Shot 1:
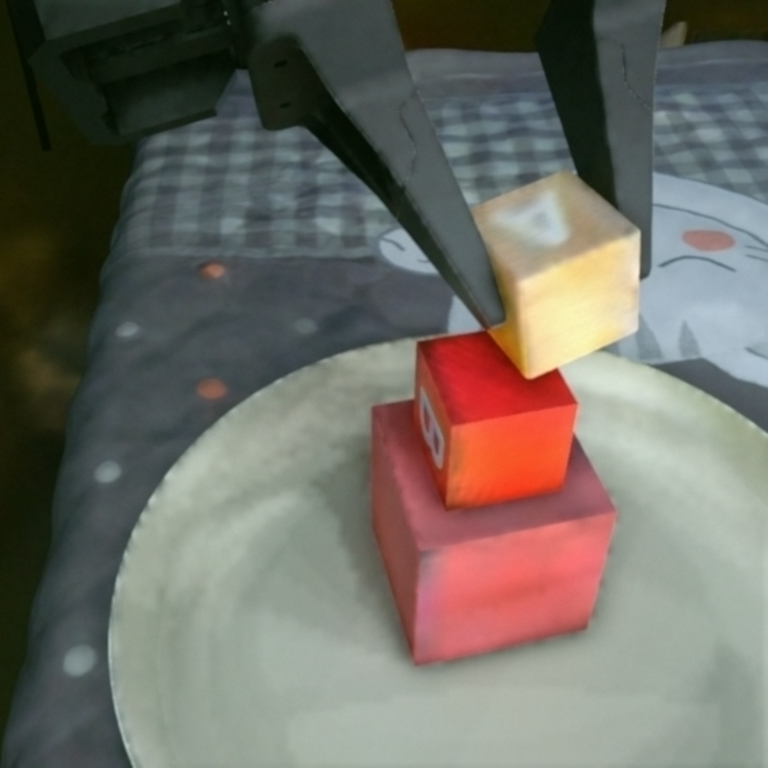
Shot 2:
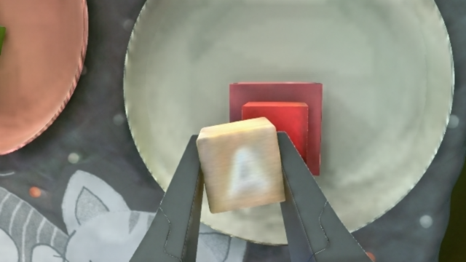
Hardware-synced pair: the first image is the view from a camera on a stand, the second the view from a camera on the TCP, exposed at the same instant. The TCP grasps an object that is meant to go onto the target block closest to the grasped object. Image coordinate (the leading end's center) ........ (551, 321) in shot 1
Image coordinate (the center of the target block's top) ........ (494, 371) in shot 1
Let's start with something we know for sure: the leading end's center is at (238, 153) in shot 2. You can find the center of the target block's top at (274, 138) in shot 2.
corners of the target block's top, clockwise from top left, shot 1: (415, 341), (533, 321), (579, 403), (451, 426)
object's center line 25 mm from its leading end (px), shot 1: (546, 235)
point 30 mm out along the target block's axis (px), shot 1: (504, 265)
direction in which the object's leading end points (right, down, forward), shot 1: [0.17, 0.69, 0.70]
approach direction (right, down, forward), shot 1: [0.00, 0.73, 0.68]
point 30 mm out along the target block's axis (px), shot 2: (272, 152)
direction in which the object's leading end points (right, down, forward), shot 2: [-0.03, -0.15, 0.99]
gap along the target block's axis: 7.3 mm
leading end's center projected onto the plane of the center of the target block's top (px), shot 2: (240, 150)
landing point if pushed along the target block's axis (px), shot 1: (547, 344)
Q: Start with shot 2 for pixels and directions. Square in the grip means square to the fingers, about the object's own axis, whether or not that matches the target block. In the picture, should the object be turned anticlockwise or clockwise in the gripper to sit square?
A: clockwise
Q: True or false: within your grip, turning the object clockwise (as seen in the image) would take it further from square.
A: False
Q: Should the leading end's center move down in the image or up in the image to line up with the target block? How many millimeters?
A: up, 6.0 mm
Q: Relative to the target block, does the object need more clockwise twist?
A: Yes.
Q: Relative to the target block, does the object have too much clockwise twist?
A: No.
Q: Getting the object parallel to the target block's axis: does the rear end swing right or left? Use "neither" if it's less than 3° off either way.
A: left
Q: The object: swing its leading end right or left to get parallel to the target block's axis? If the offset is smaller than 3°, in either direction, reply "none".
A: right
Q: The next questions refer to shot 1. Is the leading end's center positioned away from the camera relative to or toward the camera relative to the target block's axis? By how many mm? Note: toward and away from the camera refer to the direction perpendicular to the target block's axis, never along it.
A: away, 11.7 mm
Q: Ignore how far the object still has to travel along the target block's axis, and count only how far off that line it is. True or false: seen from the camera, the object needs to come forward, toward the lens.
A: True
